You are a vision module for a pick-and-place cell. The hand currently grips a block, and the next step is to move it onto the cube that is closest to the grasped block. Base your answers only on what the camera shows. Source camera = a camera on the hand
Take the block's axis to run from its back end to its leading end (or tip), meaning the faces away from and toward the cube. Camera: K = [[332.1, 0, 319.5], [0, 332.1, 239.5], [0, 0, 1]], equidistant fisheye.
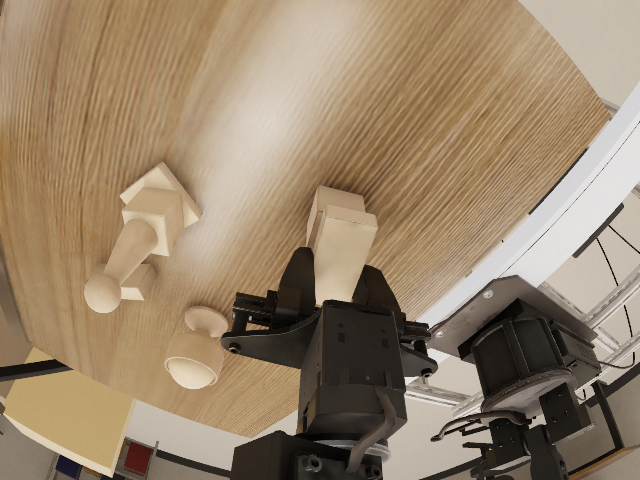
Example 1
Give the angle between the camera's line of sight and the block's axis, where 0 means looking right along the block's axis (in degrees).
35
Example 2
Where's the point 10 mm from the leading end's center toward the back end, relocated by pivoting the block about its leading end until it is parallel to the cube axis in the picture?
[336, 265]
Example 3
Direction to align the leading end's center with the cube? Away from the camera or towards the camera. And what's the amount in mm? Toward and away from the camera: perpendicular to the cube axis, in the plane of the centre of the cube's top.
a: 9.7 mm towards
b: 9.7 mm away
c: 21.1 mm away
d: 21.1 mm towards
a
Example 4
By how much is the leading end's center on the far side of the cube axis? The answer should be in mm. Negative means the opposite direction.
9.7
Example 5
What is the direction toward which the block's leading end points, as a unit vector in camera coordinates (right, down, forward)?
[0.01, -0.54, 0.84]
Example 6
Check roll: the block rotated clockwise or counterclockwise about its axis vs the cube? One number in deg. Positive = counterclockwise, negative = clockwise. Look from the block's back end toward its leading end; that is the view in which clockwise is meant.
1
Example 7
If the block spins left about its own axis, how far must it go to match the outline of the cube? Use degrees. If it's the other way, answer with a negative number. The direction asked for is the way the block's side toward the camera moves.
-1
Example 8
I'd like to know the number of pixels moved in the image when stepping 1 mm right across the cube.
1.7
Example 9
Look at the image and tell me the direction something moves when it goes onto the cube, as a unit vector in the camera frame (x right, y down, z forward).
[0.03, -0.60, 0.80]
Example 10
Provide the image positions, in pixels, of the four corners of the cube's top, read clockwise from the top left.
[317, 209], [368, 221], [351, 261], [305, 251]
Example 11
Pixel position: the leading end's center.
[336, 253]
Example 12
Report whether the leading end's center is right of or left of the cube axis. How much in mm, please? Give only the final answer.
0.5 mm right
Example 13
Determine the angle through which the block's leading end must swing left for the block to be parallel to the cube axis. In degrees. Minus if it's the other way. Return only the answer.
-1
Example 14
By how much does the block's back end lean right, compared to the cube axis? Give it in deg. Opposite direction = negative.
1
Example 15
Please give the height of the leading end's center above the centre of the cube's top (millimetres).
3.2
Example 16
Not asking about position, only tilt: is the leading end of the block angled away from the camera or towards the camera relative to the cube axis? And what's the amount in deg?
5 degrees away
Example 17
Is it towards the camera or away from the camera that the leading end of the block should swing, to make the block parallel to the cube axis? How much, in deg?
5 degrees towards
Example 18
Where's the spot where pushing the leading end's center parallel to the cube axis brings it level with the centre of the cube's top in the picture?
[336, 250]
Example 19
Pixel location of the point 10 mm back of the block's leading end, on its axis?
[337, 263]
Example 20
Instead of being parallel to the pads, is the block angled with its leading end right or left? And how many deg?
0 degrees
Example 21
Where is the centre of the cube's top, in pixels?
[335, 237]
